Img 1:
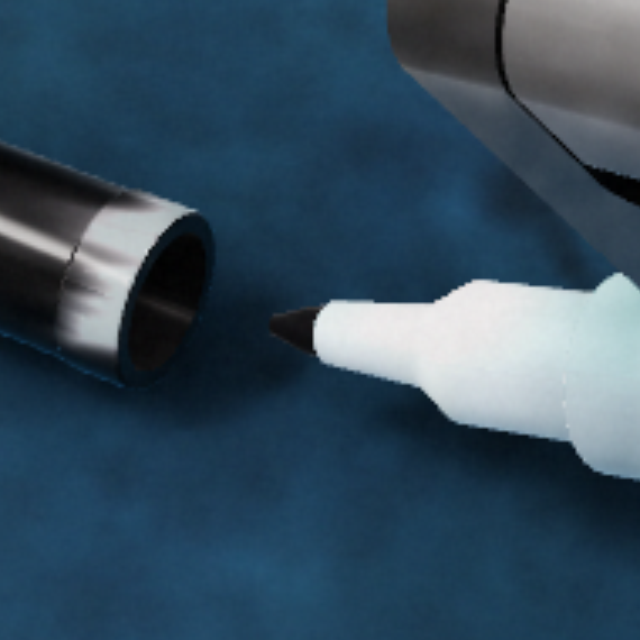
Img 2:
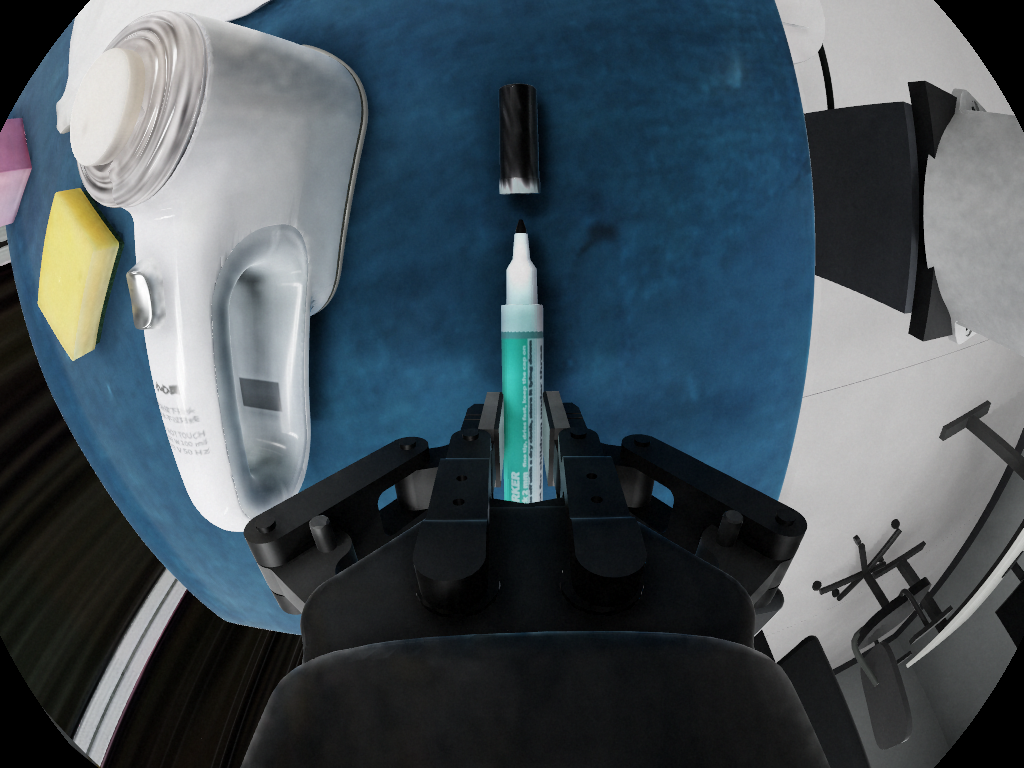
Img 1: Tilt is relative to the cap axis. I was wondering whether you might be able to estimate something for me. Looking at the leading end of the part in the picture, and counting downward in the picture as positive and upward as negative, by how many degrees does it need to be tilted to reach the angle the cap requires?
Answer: -11°
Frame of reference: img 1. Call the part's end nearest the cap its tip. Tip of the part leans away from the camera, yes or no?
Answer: Yes
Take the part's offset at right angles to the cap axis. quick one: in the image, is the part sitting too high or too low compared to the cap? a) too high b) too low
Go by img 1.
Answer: a
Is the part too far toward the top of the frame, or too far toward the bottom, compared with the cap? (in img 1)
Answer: Too far toward the top
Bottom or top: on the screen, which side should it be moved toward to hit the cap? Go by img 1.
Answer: bottom
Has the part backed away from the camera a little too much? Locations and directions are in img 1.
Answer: No
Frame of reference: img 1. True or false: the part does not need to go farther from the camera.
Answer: False
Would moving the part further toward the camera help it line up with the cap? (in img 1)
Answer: No
